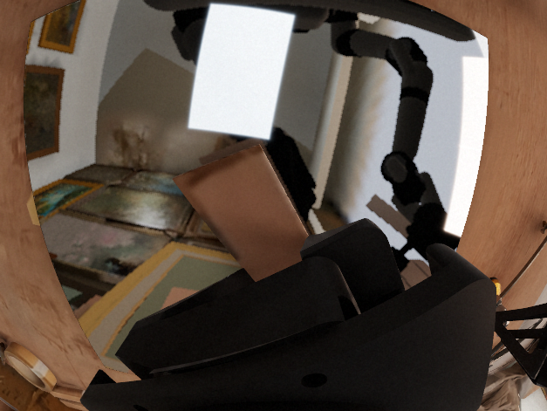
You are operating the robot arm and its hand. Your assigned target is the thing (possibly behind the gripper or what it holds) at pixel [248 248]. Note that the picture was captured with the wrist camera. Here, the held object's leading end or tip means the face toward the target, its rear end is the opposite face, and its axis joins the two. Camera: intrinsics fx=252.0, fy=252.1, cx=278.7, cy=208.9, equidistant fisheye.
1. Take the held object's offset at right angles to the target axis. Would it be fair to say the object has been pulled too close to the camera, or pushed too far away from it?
pulled
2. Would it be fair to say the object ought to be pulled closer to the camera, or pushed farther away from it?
pushed
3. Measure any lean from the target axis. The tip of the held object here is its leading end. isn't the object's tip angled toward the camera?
yes
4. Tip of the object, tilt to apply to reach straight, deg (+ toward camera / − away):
-4.7°
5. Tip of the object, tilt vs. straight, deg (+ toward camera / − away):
4.7°
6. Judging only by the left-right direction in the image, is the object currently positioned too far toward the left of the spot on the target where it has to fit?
No
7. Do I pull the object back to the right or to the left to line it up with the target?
left
